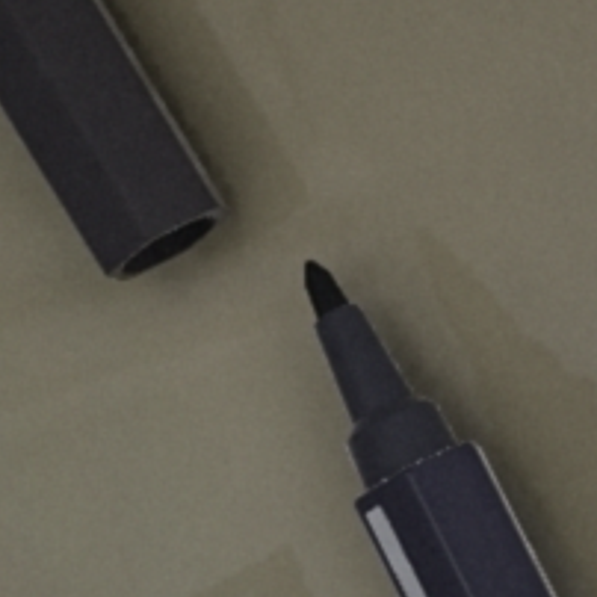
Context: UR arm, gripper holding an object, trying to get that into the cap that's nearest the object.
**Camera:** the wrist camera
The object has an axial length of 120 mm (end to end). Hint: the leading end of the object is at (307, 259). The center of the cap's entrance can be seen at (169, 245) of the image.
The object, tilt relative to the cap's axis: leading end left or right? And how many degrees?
5 degrees right

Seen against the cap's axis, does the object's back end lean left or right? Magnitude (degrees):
5 degrees left

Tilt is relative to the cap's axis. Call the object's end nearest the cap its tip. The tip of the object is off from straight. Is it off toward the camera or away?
away

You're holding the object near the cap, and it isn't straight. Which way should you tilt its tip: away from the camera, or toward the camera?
toward

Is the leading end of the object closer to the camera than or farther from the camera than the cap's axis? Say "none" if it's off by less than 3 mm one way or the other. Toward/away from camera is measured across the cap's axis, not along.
Closer

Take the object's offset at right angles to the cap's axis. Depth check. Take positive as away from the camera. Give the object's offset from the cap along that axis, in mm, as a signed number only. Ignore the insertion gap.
-9

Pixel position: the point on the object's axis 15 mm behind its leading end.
(399, 441)

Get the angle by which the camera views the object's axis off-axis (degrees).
75

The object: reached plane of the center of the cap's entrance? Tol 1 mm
No

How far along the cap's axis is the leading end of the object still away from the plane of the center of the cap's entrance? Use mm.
8 mm

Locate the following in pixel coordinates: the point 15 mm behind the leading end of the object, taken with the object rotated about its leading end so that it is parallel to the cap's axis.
(414, 436)

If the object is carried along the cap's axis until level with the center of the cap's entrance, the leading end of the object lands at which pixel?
(252, 167)
